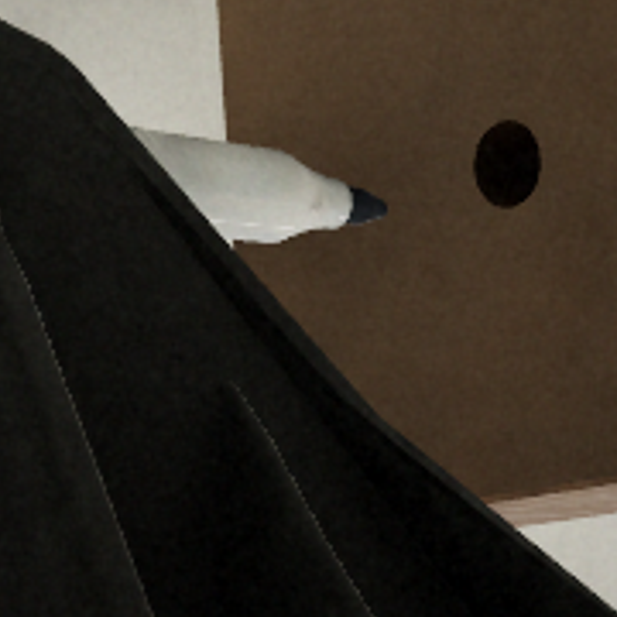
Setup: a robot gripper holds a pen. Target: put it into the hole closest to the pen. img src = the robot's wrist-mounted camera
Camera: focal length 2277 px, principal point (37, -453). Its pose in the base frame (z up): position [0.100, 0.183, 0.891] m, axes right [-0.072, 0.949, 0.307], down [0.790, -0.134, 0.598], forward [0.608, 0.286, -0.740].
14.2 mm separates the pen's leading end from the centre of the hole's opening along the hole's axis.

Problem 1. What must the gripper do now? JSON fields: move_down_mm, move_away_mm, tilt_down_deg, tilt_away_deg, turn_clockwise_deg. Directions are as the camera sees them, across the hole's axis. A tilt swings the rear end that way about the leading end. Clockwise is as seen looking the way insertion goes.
{"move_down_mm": -6.3, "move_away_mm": -1.5, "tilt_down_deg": -2, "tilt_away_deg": 3, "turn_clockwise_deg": 0}
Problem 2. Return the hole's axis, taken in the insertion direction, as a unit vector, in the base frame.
[0.51, 0.86, 0.00]
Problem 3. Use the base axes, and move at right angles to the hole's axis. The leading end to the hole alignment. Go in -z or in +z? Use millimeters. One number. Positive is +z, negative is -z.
-3.3
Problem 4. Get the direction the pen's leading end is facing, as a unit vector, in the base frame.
[0.51, 0.86, -0.06]
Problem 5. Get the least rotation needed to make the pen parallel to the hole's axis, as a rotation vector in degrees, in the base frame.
[3, -2, 0]
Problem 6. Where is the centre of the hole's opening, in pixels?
(507, 164)
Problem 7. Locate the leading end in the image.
(384, 209)
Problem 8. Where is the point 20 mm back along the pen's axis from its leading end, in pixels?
(233, 191)
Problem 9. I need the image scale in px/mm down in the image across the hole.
10.6
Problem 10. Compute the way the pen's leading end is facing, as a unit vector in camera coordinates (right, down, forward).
[0.76, 0.26, 0.60]
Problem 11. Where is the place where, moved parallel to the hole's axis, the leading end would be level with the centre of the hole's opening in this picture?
(486, 228)
